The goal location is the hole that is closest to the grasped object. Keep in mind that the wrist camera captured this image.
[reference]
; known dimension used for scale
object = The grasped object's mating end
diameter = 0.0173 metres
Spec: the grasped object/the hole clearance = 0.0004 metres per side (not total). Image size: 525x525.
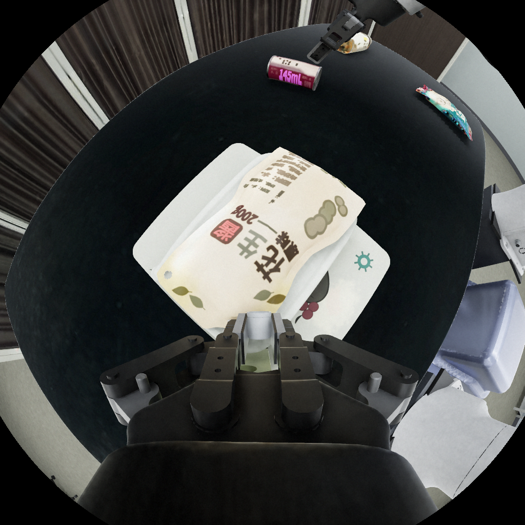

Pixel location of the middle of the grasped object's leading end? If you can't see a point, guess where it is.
[259, 337]
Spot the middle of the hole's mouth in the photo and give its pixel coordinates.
[245, 368]
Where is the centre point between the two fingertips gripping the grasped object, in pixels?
[259, 329]
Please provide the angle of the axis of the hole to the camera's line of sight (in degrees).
71.0°
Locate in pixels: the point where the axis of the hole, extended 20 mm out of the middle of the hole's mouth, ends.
[244, 343]
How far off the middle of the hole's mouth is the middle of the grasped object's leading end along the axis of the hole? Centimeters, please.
2.52 cm
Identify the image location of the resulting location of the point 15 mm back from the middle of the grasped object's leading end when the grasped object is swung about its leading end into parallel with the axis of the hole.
[259, 317]
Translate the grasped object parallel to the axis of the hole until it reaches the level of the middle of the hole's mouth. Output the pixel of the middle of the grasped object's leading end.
[259, 370]
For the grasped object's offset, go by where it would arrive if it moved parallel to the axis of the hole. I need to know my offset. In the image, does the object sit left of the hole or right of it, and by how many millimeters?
Right of it, 11.0 mm
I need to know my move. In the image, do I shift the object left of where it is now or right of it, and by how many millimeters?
Left of it, 11.0 mm
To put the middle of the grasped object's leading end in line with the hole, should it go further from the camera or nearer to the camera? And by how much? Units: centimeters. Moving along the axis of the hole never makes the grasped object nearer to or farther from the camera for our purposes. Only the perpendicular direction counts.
Unclear from this view: somewhere between 0.50 cm nearer and 0.60 cm further. I'd look again from closer, or from another side.
